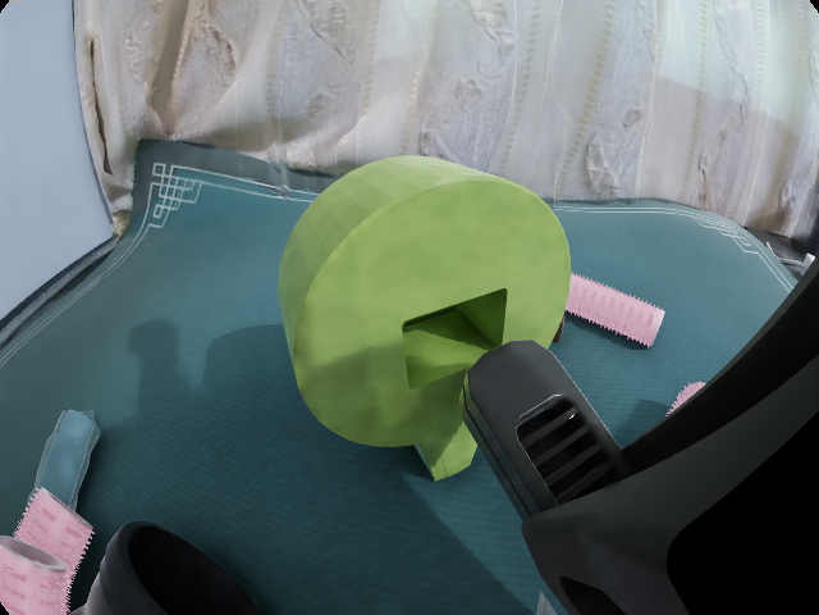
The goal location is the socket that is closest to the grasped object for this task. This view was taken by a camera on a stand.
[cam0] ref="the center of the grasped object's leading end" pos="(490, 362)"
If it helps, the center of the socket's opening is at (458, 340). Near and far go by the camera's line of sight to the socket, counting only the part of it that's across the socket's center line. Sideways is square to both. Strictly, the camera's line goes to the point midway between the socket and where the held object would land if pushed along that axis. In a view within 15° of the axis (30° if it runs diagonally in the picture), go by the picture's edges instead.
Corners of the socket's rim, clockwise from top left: (401, 322), (508, 286), (501, 353), (409, 390)
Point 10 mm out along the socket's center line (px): (482, 366)
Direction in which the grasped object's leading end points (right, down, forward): [-0.43, -0.72, 0.55]
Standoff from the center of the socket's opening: 7 mm
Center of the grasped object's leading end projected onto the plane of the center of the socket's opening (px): (473, 345)
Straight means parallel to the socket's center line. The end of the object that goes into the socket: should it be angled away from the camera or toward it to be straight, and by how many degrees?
Away from the camera, 16.2°
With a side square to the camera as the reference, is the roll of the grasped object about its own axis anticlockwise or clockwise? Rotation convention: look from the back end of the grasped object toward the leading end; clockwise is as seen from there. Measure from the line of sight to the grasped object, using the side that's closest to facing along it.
Clockwise
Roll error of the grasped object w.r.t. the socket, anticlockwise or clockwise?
Anticlockwise
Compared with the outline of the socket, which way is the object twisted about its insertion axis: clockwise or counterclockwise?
It's twisted counterclockwise.
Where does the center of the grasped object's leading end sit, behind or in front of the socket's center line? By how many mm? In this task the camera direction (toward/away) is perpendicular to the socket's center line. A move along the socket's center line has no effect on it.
Behind, 5 mm
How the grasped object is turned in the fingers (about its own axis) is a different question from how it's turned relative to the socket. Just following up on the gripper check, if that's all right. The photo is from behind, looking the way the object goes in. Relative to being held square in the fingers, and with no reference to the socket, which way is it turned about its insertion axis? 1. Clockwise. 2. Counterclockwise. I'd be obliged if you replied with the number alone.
2
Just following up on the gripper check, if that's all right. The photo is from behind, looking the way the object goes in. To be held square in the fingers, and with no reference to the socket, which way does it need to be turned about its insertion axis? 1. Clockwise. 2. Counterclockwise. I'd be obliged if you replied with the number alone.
1
